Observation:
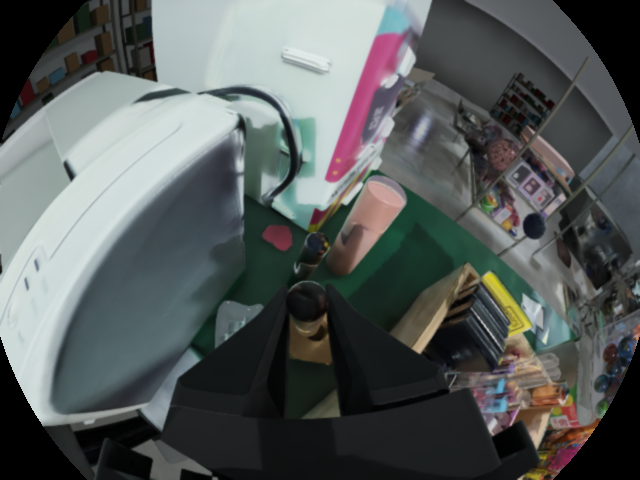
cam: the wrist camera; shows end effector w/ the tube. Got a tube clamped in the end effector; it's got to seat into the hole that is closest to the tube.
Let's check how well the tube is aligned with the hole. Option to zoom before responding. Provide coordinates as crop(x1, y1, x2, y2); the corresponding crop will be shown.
crop(270, 280, 380, 390)
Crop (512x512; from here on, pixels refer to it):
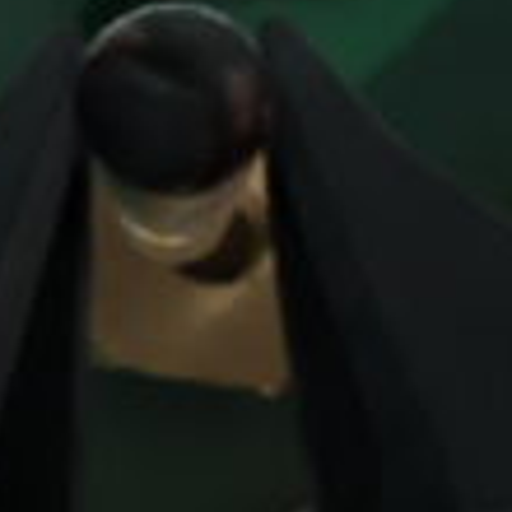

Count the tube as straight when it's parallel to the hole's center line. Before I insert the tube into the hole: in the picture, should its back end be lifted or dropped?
Lifted

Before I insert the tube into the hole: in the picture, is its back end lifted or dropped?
Dropped

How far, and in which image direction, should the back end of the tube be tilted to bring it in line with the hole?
9° to the right

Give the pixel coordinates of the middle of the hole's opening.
(215, 228)

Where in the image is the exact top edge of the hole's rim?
(215, 172)

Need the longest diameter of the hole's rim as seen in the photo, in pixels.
116 px

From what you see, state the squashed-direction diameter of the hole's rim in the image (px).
111 px

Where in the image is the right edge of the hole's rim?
(272, 230)

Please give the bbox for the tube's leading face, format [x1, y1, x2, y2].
[121, 160, 227, 263]

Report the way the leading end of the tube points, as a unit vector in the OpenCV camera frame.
[-0.05, 0.47, 0.88]

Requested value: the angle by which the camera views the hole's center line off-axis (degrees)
14°

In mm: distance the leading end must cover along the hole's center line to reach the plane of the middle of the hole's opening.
Unclear from nearly end-on: probably 14 to 37 mm. A look from the side would settle it.

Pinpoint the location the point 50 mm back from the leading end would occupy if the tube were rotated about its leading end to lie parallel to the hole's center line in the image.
(228, 154)

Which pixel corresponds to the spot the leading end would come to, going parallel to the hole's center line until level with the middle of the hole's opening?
(158, 228)

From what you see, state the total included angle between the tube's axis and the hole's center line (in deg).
9°
